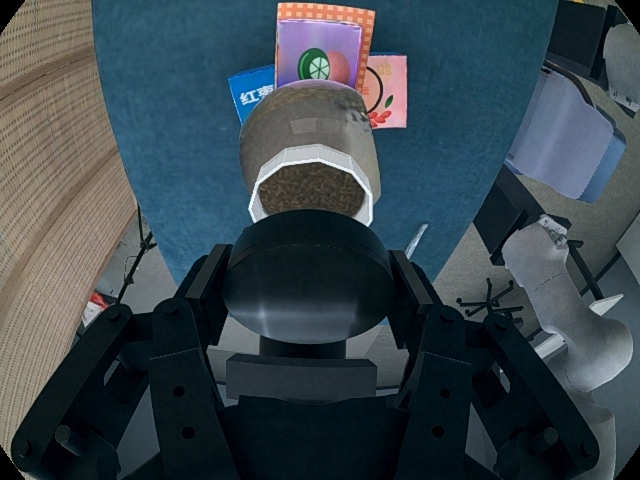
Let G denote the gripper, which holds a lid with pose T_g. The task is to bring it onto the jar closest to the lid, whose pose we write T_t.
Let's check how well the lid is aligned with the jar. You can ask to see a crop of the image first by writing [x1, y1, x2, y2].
[190, 90, 490, 390]
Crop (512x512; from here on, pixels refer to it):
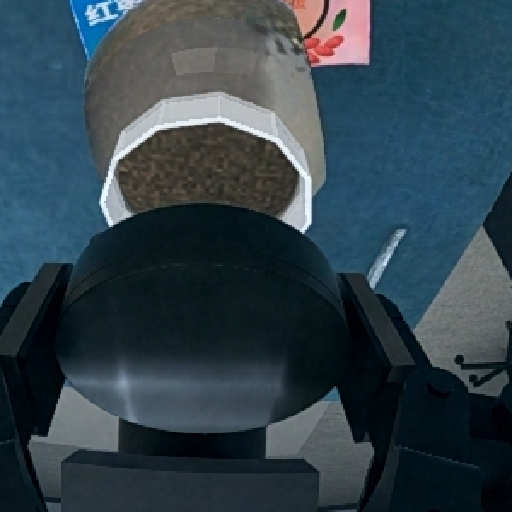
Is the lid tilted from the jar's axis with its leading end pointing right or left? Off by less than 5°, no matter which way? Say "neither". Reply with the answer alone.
neither
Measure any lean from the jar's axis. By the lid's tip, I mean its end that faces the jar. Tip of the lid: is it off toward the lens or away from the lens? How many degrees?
Away from the lens, 4°
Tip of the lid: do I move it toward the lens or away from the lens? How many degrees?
Toward the lens, 4°
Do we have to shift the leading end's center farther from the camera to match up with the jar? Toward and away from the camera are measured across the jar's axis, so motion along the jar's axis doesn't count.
No
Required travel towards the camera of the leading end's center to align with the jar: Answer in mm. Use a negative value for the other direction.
8
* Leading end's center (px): (203, 312)
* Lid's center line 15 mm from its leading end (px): (202, 364)
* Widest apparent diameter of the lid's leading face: 268 px
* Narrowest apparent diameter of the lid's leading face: 180 px
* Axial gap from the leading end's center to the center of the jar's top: 28 mm
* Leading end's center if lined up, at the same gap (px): (204, 292)
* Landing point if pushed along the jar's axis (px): (205, 233)
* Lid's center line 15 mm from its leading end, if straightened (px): (201, 367)
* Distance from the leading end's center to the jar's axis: 8 mm
